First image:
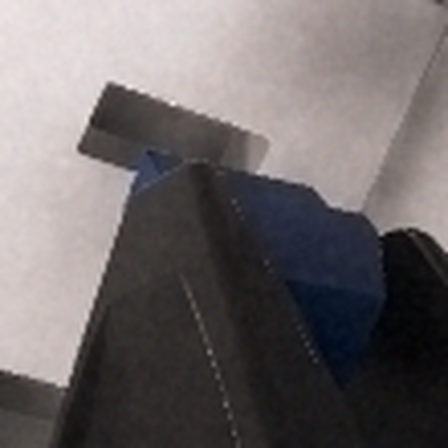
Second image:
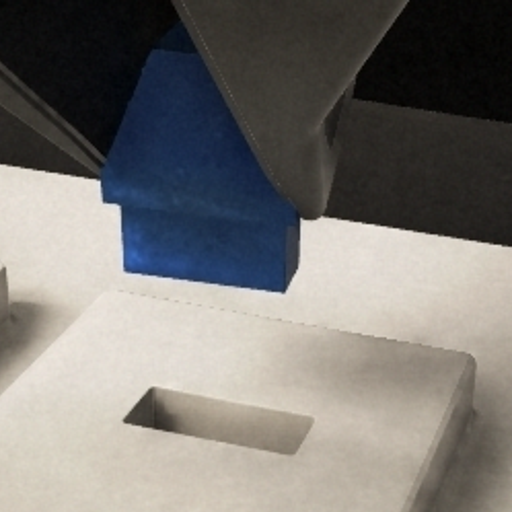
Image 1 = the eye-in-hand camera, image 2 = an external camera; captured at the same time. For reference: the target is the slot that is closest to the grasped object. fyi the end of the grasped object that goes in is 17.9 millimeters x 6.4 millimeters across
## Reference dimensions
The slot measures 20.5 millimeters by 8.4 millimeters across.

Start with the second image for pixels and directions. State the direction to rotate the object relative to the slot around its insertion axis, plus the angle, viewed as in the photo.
clockwise, 5.3°
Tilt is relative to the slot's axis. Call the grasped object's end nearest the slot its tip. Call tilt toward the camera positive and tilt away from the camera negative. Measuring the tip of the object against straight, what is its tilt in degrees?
-2.3°
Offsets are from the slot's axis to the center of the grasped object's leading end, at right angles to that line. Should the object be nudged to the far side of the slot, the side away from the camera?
No
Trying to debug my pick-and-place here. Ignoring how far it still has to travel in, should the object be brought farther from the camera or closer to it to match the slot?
Closer
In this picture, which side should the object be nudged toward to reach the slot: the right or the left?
It should be nudged toward the right.
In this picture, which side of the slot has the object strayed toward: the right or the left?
It has strayed toward the left.
